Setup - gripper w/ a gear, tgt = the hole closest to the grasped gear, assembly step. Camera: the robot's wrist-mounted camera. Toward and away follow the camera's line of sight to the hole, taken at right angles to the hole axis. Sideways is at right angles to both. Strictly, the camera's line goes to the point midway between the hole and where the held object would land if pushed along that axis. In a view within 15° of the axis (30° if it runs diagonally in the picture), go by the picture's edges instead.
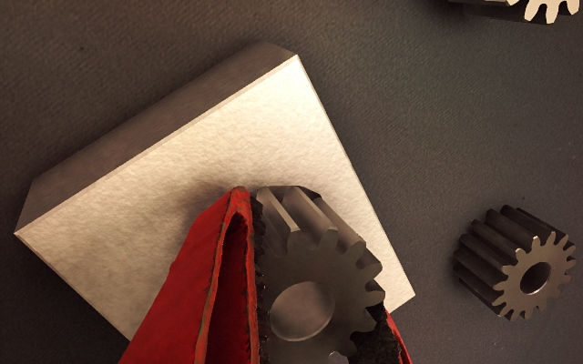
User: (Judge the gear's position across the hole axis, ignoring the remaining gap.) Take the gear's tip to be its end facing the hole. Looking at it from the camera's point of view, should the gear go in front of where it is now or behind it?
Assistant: behind
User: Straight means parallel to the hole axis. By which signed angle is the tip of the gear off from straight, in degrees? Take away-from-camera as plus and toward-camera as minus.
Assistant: +3°
